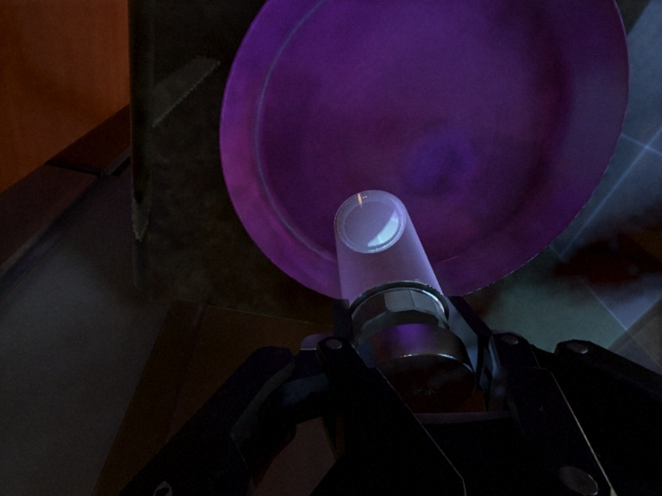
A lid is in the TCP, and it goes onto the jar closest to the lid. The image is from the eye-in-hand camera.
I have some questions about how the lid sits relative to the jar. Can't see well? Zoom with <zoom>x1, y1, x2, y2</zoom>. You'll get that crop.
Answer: <zoom>310, 270, 490, 450</zoom>
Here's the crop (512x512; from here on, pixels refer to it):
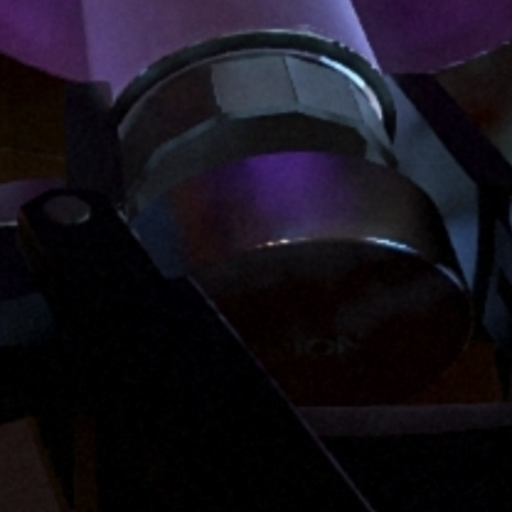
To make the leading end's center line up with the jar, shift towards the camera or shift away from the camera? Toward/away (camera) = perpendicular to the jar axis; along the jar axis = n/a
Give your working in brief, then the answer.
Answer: Leading end at x=276, y=260, jar at x=262, y=202
Gap along the axis ≈ 7.8 mm
Pushed straight on, it lands at x=264, y=213
Its miss has a component of 11.0 px away from the camera
Scale that way ≈ 4.73 px/mm
Offset = 11.0 / 4.73 = 2.3 mm
So: towards
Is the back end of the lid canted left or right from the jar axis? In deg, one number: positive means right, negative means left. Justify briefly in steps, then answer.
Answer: Leading end at x=276, y=260
10 mm back along its center line: x=292, y=328
If it were straight, that would be at x=294, y=327
The difference has a component of 2.5 px left
At about 8.14 px/mm, that's 2.5 / 8.14 = 0.3 mm
Its back end leans asin(0.3 / 10) = 2° that way, so its leading end points right
So: -2
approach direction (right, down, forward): [-0.05, -0.58, 0.81]
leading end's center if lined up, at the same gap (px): x=275, y=249
